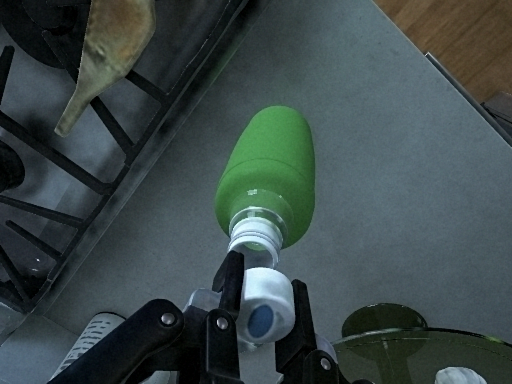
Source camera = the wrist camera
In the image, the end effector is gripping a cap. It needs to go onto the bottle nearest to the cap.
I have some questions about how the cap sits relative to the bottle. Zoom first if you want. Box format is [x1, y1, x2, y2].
[230, 220, 350, 340]
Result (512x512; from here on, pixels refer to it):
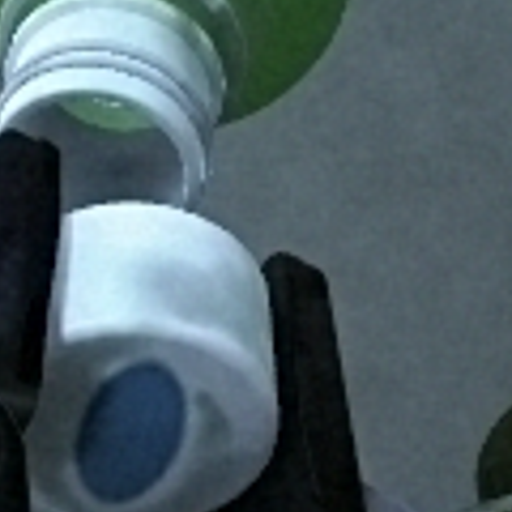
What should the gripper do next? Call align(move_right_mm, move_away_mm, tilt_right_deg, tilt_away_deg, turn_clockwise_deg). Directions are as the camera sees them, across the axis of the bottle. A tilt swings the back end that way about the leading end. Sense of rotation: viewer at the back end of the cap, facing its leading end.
align(-6.8, -2.9, -6, 1, 0)
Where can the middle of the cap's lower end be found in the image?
(131, 307)
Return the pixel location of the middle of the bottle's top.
(93, 176)
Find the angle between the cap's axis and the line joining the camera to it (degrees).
45°
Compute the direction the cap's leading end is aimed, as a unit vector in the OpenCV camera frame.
[0.02, -0.47, 0.88]
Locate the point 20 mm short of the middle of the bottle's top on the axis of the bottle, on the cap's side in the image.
(69, 299)
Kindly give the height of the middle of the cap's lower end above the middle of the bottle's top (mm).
16.7 mm
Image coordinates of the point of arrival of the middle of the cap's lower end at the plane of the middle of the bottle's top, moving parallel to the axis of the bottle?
(146, 205)
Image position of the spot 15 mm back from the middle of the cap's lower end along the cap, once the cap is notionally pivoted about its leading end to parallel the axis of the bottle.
(115, 418)
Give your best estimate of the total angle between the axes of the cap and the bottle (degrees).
6°
